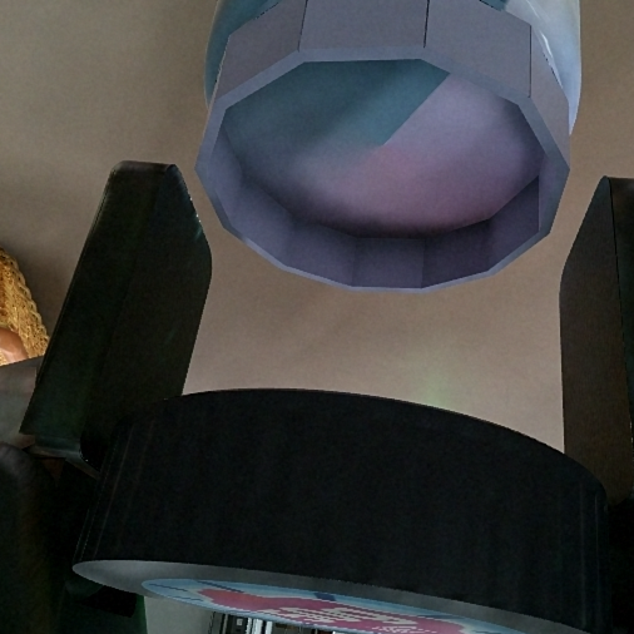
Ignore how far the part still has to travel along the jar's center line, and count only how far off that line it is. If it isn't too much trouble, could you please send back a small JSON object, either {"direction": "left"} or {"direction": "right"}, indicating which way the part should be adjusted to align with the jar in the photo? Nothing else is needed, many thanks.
{"direction": "left"}

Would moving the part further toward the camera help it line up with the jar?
Yes

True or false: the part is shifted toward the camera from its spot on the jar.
False

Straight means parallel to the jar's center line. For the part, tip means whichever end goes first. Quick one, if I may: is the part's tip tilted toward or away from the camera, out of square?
Away

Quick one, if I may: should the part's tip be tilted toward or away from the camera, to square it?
Toward
